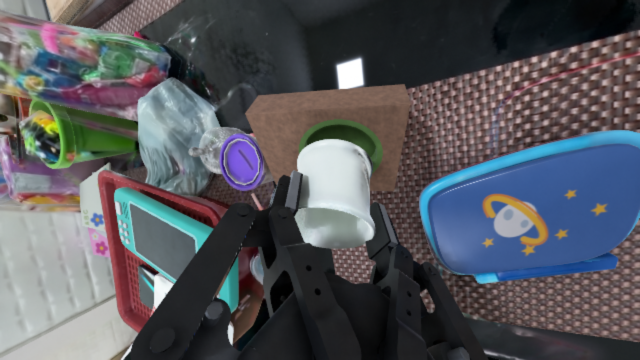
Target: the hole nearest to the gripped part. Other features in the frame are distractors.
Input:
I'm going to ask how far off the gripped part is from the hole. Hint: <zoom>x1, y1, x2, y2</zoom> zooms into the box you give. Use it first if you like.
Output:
<zoom>250, 80, 430, 260</zoom>
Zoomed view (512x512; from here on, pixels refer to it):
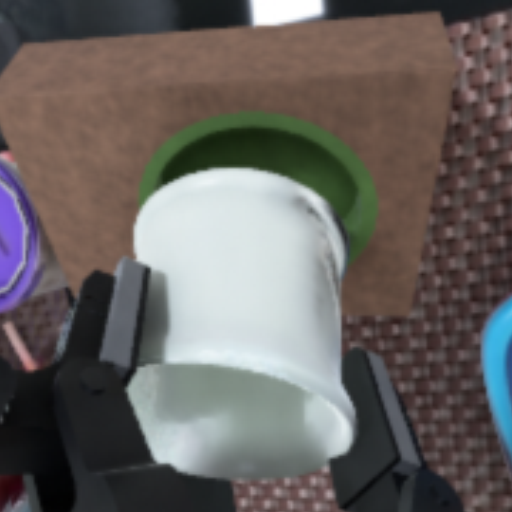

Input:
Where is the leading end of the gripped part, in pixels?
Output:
(240, 246)

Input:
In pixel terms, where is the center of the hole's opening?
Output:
(254, 216)

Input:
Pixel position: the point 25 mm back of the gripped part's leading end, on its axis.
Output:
(231, 311)

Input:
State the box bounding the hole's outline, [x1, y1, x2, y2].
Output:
[152, 127, 362, 285]

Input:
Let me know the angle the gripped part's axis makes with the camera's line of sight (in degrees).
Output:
47.9

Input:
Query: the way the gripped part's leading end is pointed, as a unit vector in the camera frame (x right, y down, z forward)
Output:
[0.14, -0.78, 0.61]

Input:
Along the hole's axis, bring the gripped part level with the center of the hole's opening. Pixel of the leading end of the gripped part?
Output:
(244, 214)

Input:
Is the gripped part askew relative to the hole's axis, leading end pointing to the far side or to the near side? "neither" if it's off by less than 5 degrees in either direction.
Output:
neither

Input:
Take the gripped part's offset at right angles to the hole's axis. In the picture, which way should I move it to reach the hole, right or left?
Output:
right

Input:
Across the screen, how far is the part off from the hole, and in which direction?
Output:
3.3 mm to the left
